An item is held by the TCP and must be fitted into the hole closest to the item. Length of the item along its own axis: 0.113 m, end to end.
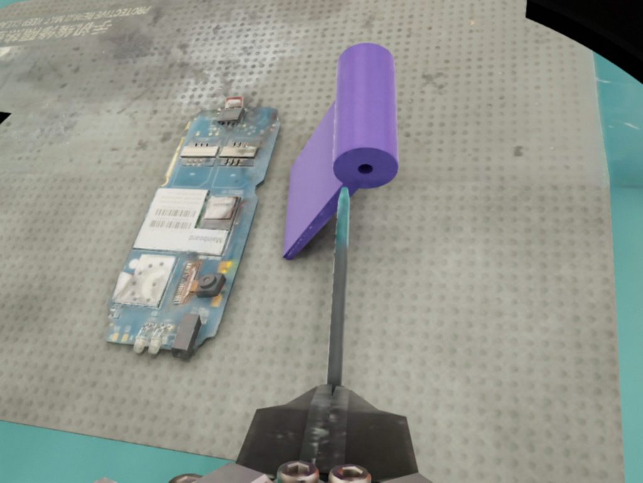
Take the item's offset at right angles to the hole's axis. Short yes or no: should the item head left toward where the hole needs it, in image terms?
No

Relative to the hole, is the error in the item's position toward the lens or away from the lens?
Away from the lens

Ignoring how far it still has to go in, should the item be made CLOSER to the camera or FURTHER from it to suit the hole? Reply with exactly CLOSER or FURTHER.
CLOSER
